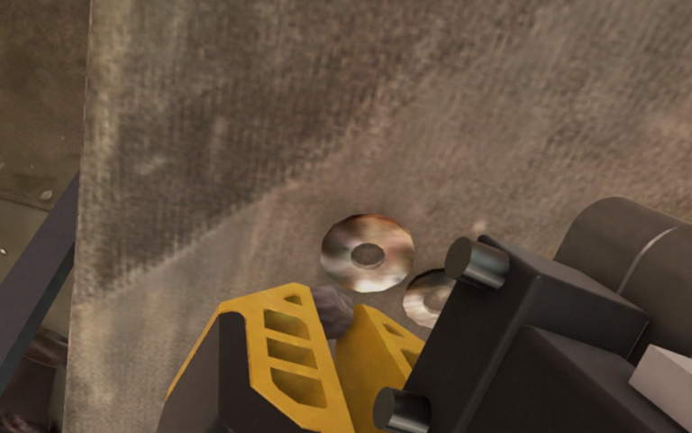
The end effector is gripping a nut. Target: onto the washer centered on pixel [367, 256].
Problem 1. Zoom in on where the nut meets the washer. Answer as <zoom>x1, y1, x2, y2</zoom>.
<zoom>210, 110, 480, 380</zoom>
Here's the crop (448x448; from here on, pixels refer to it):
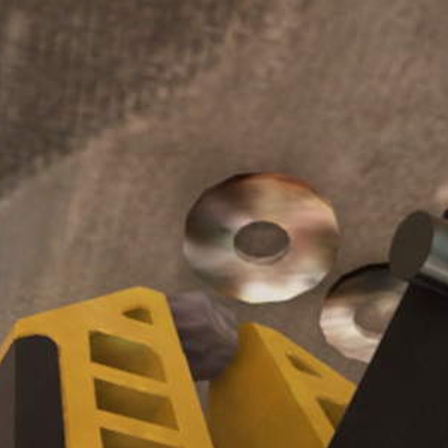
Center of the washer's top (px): (261, 243)
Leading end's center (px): (184, 322)
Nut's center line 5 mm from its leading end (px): (185, 346)
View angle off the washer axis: 40 deg
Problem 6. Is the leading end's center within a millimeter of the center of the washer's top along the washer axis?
No
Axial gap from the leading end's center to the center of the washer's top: 21.0 mm
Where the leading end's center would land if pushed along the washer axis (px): (188, 242)
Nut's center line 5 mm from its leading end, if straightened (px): (184, 344)
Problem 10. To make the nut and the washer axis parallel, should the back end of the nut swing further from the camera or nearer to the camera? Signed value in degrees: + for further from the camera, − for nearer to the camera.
-6
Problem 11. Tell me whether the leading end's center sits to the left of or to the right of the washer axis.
Left
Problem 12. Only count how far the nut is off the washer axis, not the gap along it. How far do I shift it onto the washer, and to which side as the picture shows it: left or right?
13.7 mm to the right
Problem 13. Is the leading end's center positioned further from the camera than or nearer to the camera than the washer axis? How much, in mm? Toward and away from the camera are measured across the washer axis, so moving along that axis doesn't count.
Nearer, 0.3 mm
